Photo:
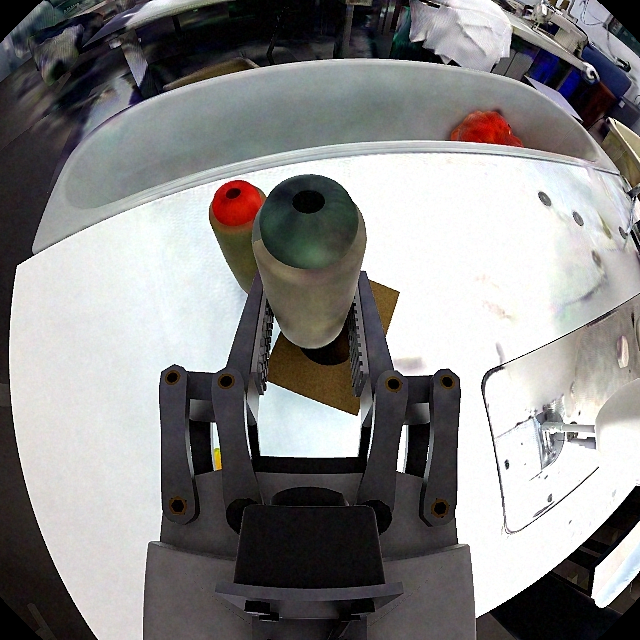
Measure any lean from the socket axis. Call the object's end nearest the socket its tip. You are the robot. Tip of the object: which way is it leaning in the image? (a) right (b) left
a
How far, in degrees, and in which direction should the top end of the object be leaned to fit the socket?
1.5° to the right
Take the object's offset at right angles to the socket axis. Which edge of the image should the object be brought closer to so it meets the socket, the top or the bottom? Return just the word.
bottom
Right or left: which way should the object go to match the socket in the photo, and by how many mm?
Right, 11 mm
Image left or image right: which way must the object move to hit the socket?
Image right
